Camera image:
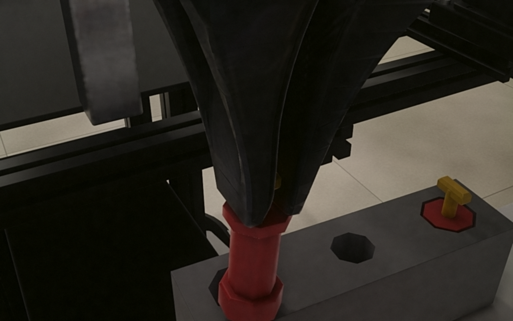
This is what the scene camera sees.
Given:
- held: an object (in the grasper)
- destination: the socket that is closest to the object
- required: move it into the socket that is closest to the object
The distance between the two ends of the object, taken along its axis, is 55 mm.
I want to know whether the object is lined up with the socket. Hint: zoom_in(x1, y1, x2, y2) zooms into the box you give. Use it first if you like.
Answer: zoom_in(160, 141, 340, 321)
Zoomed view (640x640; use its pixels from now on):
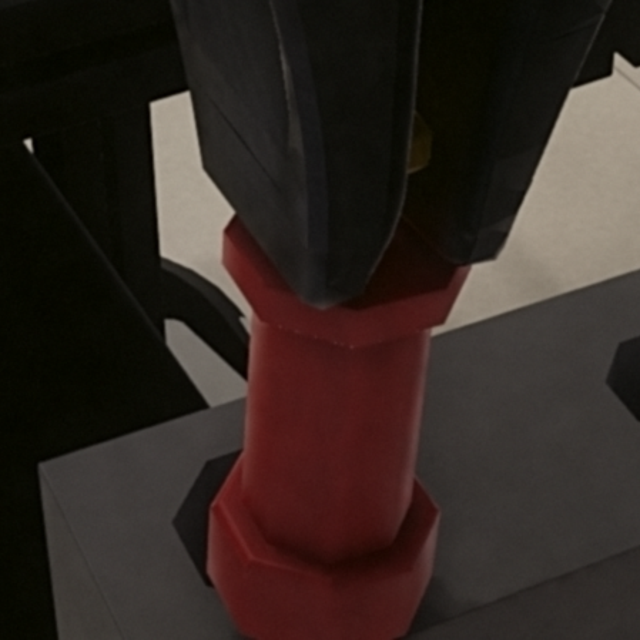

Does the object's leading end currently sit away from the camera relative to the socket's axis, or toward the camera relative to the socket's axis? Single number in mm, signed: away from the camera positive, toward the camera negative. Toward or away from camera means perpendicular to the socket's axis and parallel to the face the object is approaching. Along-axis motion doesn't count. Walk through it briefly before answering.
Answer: Lower end at (319, 580), socket at (290, 517)
Gap along the axis ≈ 5.2 mm
Pushed straight in, it lands at (319, 619)
Its miss has a component of 102.0 px toward the camera
Scale that way ≈ 7.99 px/mm
Offset = 102.0 / 7.99 = 12.8 mm
Answer: -12.8

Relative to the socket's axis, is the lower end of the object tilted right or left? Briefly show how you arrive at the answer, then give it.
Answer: Lower end at (319, 580)
30 mm back along its center line: (341, 325)
If it were straight, that would be at (316, 332)
The difference has a component of 26.0 px right
At about 12.0 px/mm, that's 26.0 / 12.0 = 2.2 mm
Its top leans asin(2.2 / 30) = 4° that way, so its lower end points left
Answer: left

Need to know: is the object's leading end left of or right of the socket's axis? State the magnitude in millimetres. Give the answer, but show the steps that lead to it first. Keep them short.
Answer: Lower end at (319, 580), socket at (290, 517)
Gap along the axis ≈ 5.2 mm
Pushed straight in, it lands at (319, 619)
Its miss has a component of 27.6 px right
Scale that way ≈ 10.48 px/mm
Offset = 27.6 / 10.48 = 2.6 mm
Answer: right, 2.6 mm

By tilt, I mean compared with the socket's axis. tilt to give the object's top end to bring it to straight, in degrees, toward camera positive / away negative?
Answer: +2°

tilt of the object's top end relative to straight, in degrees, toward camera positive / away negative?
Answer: -2°

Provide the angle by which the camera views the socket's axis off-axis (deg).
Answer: 44°
